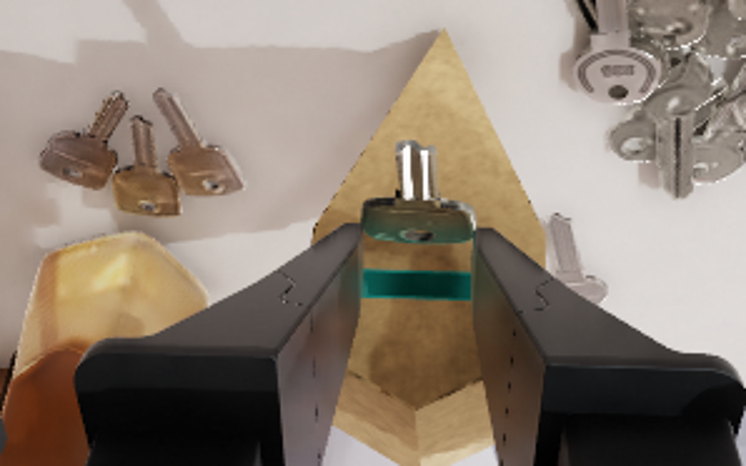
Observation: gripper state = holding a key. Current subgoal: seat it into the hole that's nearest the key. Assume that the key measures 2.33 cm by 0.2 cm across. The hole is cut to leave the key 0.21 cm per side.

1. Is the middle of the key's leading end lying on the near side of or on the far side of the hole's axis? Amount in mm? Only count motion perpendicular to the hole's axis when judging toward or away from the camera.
2.1 mm to the far side
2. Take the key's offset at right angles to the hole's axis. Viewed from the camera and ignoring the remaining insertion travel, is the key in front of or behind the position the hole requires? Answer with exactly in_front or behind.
behind
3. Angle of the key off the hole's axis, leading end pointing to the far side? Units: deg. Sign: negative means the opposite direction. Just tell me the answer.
16.5
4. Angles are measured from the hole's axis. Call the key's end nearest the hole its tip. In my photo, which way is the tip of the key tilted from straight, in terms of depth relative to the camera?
Away from the camera
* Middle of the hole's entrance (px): [424, 284]
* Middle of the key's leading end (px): [420, 240]
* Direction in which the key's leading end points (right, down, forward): [0.02, 0.31, 0.95]
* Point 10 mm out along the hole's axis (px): [422, 258]
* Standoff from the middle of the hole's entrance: 13.6 mm
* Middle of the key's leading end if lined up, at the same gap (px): [421, 248]
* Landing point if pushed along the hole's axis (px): [422, 277]
